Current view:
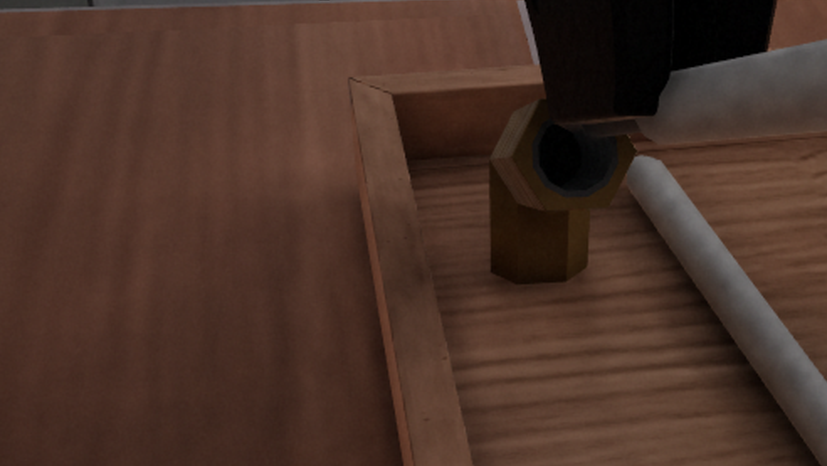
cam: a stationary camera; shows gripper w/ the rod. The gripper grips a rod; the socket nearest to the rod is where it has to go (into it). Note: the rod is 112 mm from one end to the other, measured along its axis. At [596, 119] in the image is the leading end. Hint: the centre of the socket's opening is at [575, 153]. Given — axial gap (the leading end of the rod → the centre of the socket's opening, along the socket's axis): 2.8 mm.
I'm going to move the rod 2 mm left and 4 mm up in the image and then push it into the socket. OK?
Not yet. That move goes the wrong way. Swing the rod's tail end 12° left, pivoting on its leading end. Shift the rod 2 mm left and 4 mm down in the image. Then guide it straight in.
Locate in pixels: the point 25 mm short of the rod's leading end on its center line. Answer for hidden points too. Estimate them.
[675, 108]
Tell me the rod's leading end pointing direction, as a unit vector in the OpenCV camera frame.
[-0.36, -0.11, 0.93]
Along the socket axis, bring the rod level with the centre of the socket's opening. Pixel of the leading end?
[593, 120]
